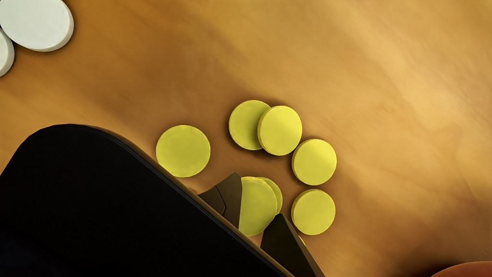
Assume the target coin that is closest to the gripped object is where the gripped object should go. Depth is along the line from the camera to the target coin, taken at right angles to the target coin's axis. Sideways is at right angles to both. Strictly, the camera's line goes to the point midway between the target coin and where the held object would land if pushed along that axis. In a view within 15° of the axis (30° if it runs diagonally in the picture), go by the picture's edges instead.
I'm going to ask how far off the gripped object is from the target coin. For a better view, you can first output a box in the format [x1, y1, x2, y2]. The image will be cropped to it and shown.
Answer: [160, 140, 290, 270]
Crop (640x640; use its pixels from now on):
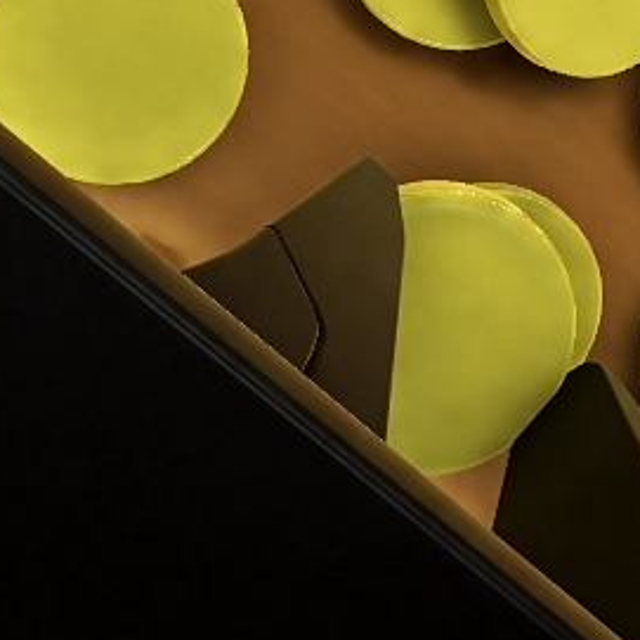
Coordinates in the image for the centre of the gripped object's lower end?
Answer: x=429, y=319
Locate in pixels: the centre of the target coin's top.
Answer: x=490, y=307
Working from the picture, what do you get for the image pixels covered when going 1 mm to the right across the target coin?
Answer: 8.5
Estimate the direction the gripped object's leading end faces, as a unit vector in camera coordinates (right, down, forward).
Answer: [-0.18, -0.06, 0.98]
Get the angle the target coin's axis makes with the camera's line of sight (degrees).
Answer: 25°
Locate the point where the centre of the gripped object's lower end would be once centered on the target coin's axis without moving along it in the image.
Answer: x=529, y=369
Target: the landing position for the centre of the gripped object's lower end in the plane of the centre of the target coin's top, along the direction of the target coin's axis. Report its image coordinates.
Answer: x=404, y=264
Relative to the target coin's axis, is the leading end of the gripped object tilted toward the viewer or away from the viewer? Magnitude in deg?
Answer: 0°
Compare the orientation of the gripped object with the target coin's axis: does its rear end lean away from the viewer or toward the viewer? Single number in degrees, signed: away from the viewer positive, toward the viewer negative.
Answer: 0
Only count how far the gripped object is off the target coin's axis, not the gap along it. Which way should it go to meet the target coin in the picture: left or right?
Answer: Right
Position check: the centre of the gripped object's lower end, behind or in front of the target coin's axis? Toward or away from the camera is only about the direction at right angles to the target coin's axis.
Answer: In front
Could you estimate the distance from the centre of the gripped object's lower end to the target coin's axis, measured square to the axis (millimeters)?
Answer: 11.9 mm
